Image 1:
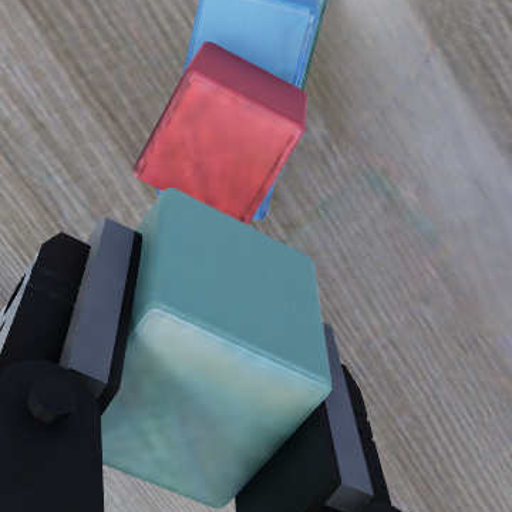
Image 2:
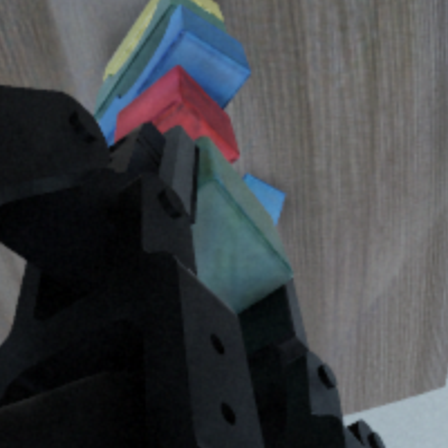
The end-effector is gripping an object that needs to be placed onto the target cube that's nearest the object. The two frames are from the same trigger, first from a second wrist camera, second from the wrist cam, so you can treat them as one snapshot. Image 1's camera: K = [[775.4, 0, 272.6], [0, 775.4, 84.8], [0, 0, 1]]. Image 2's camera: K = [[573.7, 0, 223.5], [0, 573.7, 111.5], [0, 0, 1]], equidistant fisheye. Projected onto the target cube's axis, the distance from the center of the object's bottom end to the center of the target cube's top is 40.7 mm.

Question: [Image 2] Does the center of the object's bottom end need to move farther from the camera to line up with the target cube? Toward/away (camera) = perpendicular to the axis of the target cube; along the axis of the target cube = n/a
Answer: yes
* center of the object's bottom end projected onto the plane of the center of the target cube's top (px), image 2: (181, 133)
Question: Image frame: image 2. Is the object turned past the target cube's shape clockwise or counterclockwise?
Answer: clockwise
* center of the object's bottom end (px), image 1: (197, 281)
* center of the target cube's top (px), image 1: (216, 153)
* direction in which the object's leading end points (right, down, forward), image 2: [-0.10, -0.26, 0.96]
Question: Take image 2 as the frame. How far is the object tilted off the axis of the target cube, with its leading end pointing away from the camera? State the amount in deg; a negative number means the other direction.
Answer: 11.1
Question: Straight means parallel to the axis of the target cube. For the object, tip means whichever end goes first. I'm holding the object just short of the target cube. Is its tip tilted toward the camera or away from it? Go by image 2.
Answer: Away from the camera.
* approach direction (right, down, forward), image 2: [-0.12, -0.44, 0.89]
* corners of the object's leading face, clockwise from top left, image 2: (104, 202), (206, 130), (274, 219), (176, 283)
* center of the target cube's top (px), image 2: (177, 157)
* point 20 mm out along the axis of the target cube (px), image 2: (180, 193)
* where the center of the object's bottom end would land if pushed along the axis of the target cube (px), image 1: (224, 189)
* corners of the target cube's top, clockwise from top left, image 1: (188, 66), (306, 128), (243, 235), (130, 177)
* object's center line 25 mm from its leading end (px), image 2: (196, 262)
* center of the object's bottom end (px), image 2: (190, 211)
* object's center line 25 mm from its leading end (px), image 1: (187, 396)
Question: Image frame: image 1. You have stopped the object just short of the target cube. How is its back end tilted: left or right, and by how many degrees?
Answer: Right, 7.6°
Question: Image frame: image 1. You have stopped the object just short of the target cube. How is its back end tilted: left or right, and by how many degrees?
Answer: Right, 7.6°
